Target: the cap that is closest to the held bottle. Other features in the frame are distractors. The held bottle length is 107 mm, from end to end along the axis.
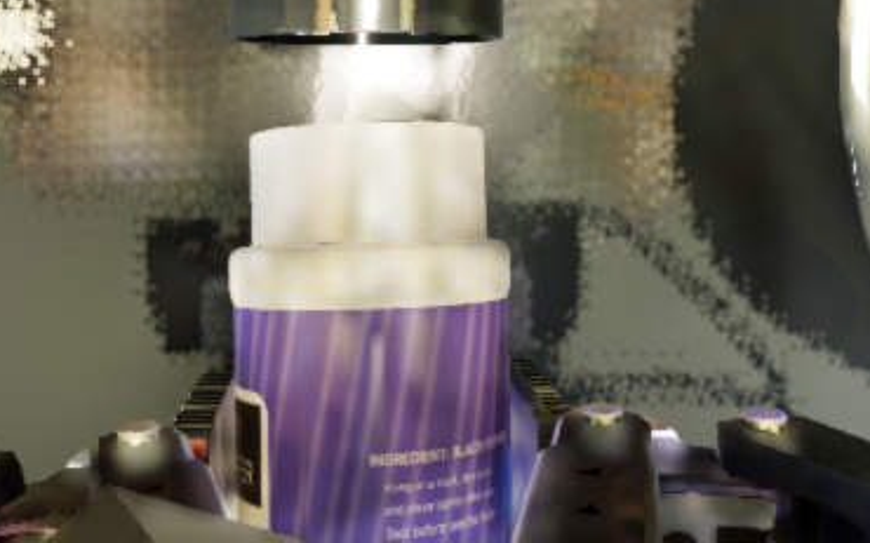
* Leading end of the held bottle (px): x=367, y=135
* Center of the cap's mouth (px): x=366, y=39
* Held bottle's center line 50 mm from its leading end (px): x=374, y=442
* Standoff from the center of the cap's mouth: 15.6 mm
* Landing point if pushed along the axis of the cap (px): x=366, y=40
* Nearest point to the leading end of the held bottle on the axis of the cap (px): x=366, y=135
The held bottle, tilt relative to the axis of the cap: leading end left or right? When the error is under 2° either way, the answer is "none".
none
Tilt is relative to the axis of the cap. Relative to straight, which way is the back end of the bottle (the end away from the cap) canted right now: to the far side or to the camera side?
Camera side
